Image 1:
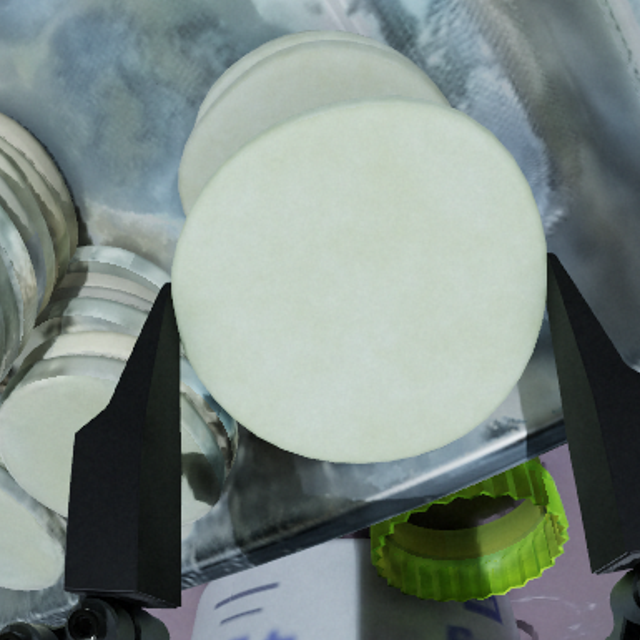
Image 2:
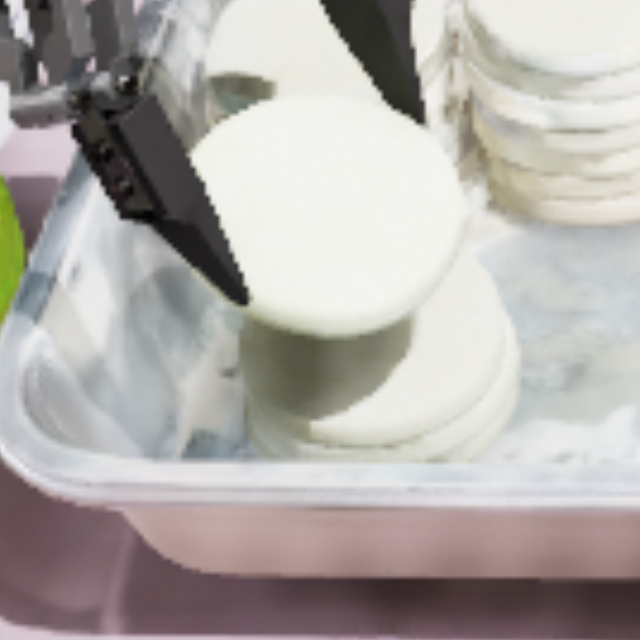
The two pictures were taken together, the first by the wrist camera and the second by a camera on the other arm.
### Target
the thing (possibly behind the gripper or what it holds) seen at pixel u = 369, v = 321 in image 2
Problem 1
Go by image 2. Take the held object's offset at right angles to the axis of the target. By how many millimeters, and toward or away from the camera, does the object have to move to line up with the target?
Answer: 6 mm away from the camera.

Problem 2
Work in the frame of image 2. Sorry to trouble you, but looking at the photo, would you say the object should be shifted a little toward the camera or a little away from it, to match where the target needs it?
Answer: away

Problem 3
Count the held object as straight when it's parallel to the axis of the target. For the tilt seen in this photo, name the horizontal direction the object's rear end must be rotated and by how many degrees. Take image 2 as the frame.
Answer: Left, 9°

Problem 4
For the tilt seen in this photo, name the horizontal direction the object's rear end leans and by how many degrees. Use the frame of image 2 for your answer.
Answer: Right, 9°

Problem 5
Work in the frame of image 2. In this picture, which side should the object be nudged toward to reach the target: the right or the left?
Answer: It should be nudged toward the right.

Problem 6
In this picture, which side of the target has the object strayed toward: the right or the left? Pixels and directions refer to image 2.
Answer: It has strayed toward the left.

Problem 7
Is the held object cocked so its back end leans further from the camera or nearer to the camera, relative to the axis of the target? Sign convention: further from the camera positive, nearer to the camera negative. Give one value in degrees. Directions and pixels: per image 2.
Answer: -10

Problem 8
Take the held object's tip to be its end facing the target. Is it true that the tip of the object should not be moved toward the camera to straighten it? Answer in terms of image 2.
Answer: No
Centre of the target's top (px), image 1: (322, 195)
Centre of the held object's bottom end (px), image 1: (363, 283)
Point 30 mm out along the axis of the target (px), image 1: (315, 255)
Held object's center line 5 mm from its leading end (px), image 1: (363, 292)
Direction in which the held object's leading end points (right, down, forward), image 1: [-0.09, -0.32, 0.94]
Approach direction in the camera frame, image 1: [-0.09, -0.53, 0.85]
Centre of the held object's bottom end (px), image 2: (321, 222)
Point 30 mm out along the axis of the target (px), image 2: (353, 234)
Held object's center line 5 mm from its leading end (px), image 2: (321, 209)
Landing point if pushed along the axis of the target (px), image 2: (345, 343)
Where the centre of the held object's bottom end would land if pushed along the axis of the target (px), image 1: (361, 195)

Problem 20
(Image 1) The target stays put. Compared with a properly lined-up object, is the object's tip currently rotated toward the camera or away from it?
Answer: The tip is rotated 13° away from the camera.

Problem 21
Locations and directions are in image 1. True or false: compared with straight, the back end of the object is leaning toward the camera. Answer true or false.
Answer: true

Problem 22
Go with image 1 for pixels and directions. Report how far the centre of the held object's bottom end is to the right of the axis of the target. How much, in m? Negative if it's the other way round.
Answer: 0.010
